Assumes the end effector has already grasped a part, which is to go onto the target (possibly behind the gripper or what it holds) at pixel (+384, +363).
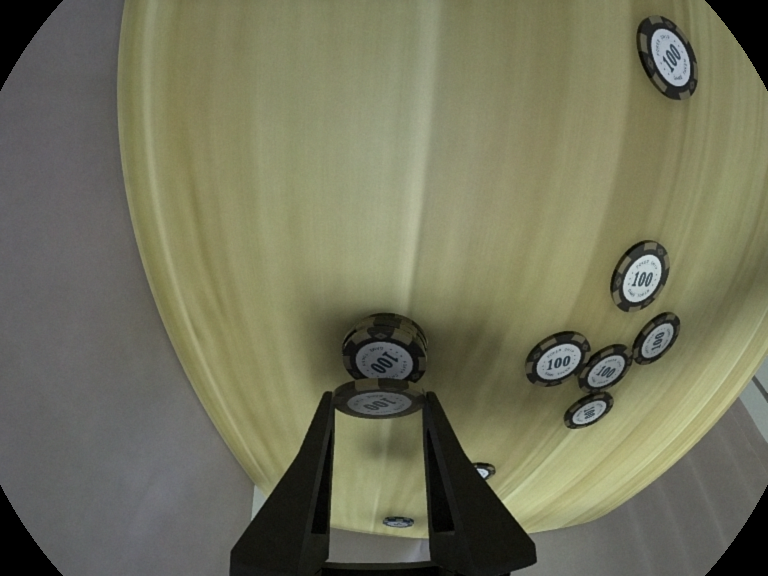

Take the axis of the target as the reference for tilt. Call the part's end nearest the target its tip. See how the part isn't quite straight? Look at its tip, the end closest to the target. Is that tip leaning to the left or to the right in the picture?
Left

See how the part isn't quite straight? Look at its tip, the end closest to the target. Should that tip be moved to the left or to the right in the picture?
Right

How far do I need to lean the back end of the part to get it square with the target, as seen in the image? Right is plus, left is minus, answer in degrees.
-9°

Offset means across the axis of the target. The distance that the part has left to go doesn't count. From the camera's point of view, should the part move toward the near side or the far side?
Toward the near side.

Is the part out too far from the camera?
Yes

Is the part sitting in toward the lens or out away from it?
out

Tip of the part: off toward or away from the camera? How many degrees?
Toward, 15°

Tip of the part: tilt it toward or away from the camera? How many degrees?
Away, 15°
